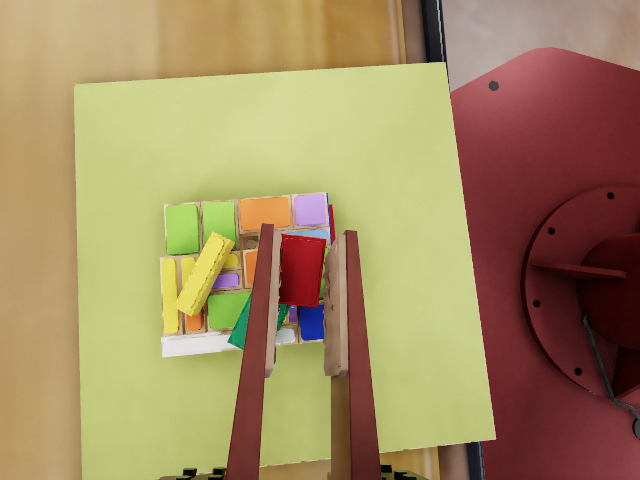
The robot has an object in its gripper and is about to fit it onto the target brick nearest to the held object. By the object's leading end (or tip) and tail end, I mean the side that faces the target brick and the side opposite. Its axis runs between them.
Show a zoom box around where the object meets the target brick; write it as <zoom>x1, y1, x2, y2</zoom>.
<zoom>180, 160, 460, 440</zoom>
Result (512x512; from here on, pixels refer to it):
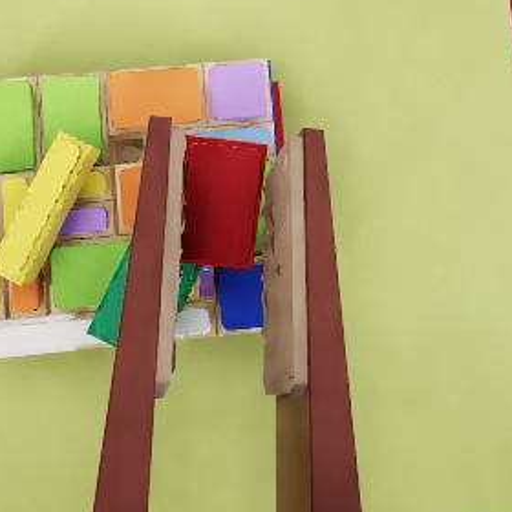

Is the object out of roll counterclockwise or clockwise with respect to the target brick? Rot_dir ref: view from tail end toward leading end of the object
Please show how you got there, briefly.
Across its leading end, its midline runs from x=175, y=192 to x=253, y=200
Matched to the target brick, that would run from x=178, y=179 to x=249, y=212
So it's rolled about 19° counterclockwise
Final answer: counterclockwise

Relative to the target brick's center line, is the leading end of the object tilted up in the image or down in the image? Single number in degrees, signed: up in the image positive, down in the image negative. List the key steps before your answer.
Leading end at x=214, y=196
10 mm back along its center line: x=218, y=203
If it were straight, that would be at x=213, y=194
The difference has a component of 8.9 px down in the image
At about 5.39 px/mm, that's 8.9 / 5.39 = 1.7 mm
Its tail end leans asin(1.7 / 10) = 10° that way, so its leading end points up in the image
Final answer: 10

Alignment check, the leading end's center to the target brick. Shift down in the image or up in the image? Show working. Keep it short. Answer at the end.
Leading end at x=214, y=196, target brick at x=154, y=278
Gap along the axis ≈ 4.7 mm
Pushed straight on, it lands at x=214, y=197
Its miss has a component of 81.3 px up in the image
Scale that way ≈ 4.91 px/mm
Offset = 81.3 / 4.91 = 16.6 mm
Final answer: down

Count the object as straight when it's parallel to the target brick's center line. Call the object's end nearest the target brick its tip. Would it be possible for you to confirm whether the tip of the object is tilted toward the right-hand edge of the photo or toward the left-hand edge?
It is tilted toward the left-hand edge.

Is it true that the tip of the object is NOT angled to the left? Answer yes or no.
no

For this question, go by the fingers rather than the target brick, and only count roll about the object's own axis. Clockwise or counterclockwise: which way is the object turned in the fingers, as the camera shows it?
clockwise

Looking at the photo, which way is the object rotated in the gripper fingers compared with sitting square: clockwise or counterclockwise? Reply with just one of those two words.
clockwise
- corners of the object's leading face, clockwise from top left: x=182, y=132, x=260, y=142, x=245, y=258, x=168, y=251
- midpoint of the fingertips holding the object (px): x=228, y=155
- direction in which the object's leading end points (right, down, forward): [-0.14, -0.06, 0.99]
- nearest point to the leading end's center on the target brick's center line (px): x=151, y=280
